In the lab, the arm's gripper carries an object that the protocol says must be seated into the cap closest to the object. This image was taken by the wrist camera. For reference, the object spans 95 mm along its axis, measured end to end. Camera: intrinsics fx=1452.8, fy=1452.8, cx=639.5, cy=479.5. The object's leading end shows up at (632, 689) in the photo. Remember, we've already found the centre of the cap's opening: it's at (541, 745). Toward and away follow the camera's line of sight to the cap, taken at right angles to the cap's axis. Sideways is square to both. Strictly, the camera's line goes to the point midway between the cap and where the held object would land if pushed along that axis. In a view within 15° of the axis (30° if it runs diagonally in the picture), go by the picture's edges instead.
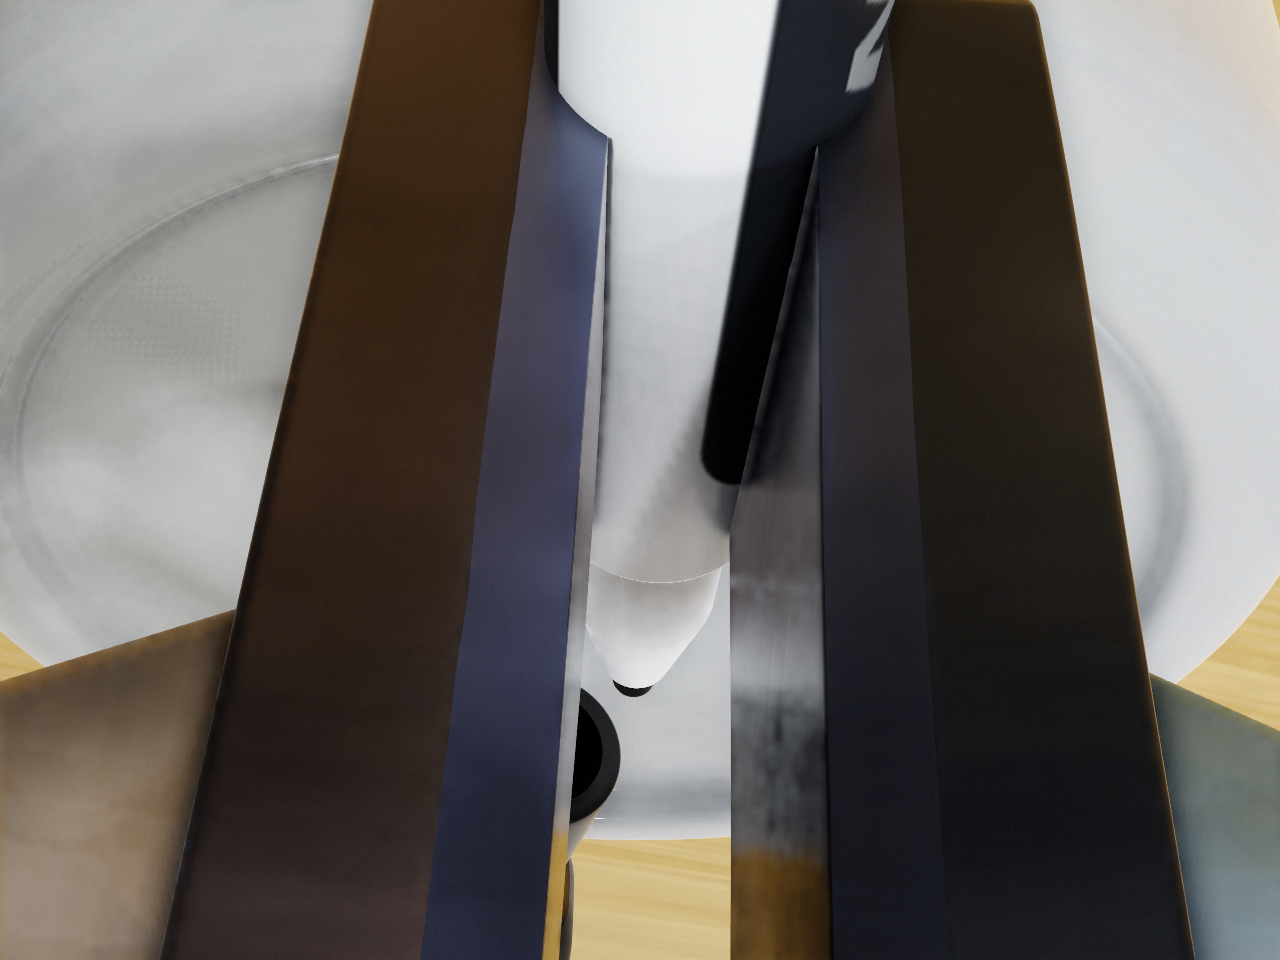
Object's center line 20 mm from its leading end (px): (654, 502)
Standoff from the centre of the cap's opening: 5.8 mm
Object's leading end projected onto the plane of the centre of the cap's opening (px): (605, 734)

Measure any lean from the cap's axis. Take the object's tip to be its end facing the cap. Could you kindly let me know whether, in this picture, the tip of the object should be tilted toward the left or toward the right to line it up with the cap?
The tip should be tilted toward the left.

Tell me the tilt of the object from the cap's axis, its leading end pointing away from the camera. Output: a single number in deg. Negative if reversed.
8.5

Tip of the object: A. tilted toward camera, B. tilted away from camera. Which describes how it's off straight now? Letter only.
B

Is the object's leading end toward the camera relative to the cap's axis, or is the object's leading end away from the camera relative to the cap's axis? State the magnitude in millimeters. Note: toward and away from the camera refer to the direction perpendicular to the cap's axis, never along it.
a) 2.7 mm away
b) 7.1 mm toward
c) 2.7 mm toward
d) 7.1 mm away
a

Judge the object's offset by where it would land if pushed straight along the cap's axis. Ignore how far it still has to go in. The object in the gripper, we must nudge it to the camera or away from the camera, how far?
To the camera, 2.7 mm.
